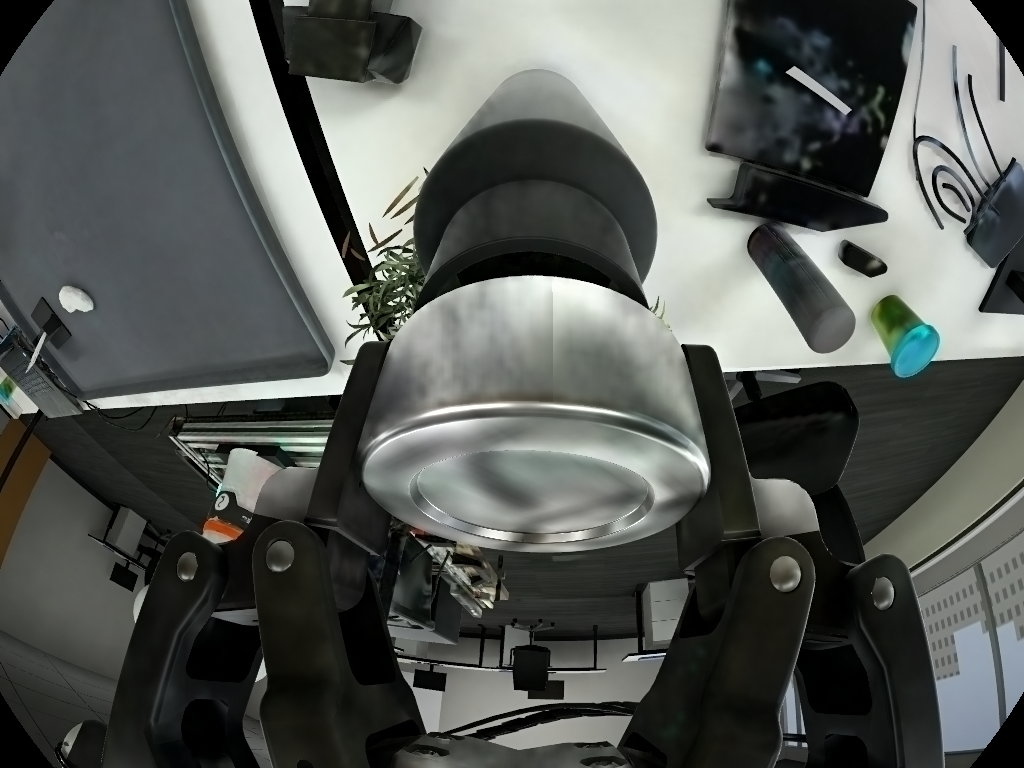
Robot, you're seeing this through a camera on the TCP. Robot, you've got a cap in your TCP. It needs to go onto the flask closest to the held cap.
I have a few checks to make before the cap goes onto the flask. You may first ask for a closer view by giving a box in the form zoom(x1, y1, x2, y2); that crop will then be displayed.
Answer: zoom(370, 170, 810, 610)
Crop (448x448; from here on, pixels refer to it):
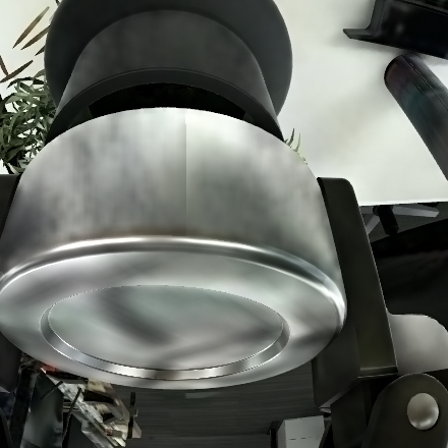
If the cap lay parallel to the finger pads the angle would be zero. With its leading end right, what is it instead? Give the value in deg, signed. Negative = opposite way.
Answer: -0.2
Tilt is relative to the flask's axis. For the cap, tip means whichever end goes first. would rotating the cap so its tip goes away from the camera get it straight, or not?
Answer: yes
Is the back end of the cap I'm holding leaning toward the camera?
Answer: No.
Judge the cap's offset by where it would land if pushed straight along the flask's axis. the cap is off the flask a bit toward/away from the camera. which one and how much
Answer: away, 3.1 mm
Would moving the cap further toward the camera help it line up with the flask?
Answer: Yes
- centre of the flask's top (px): (164, 180)
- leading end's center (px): (168, 230)
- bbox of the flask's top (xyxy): [42, 69, 289, 255]
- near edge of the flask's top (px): (167, 66)
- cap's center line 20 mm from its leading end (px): (164, 330)
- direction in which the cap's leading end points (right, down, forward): [0.06, -0.78, 0.62]
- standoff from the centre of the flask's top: 1.05 cm
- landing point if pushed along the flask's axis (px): (169, 191)
